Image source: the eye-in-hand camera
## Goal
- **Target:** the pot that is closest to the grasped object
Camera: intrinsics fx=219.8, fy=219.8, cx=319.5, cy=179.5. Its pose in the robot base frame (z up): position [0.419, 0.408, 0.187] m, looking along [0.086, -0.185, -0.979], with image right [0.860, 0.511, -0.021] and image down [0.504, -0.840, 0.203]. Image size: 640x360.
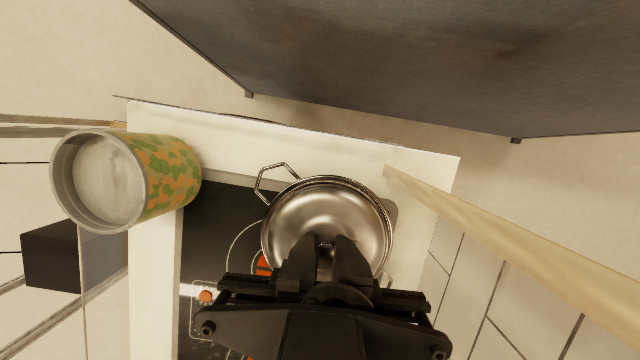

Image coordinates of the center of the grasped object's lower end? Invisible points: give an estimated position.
(325, 241)
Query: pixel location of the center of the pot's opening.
(326, 240)
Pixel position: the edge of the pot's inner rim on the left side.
(264, 240)
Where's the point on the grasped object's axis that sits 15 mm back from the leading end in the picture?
(325, 251)
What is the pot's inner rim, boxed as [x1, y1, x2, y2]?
[264, 180, 388, 294]
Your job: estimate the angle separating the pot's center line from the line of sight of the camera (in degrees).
27°
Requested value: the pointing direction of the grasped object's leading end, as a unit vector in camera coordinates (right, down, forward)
[0.03, -0.14, 0.99]
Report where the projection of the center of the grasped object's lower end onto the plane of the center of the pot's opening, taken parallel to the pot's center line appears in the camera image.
(325, 238)
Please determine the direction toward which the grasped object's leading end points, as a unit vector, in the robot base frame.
[0.04, -0.05, -1.00]
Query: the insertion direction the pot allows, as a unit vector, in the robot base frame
[0.00, 0.00, -1.00]
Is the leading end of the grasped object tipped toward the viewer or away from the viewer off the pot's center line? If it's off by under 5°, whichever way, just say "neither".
neither
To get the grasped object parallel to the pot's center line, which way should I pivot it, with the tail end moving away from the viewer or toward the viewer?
away
